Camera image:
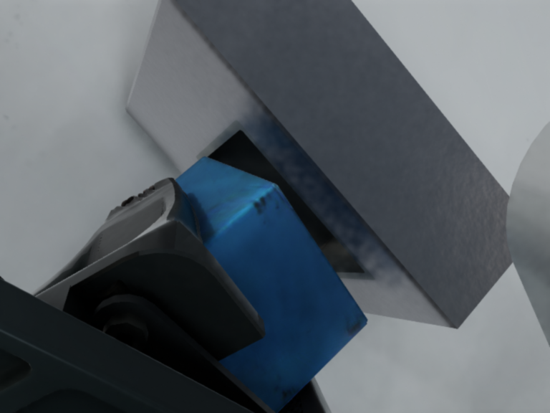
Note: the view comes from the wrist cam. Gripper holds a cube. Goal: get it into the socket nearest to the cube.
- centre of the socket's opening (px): [274, 210]
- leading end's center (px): [282, 233]
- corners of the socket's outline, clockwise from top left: [201, 161], [240, 129], [366, 273], [299, 271]
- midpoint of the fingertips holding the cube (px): [210, 273]
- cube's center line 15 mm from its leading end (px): [243, 267]
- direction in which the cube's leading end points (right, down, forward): [0.74, -0.64, 0.22]
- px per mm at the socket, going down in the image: 3.3
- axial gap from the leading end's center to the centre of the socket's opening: 5.5 mm
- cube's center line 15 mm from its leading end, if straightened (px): [245, 269]
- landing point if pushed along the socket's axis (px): [295, 220]

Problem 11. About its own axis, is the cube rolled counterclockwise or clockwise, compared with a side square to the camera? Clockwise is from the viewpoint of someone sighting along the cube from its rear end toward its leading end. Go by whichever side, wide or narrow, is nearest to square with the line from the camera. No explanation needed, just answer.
clockwise

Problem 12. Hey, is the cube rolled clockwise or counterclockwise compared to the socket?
clockwise

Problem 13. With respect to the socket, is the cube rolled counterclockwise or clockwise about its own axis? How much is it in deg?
clockwise, 19°

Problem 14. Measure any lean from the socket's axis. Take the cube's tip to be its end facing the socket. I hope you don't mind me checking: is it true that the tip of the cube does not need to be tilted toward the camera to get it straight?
Yes

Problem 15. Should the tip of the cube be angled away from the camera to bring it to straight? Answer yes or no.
yes

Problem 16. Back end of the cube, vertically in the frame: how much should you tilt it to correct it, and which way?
3°, down

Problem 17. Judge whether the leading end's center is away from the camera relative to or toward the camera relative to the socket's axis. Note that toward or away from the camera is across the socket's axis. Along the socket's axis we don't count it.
toward
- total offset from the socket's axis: 10.6 mm
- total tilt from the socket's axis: 5°
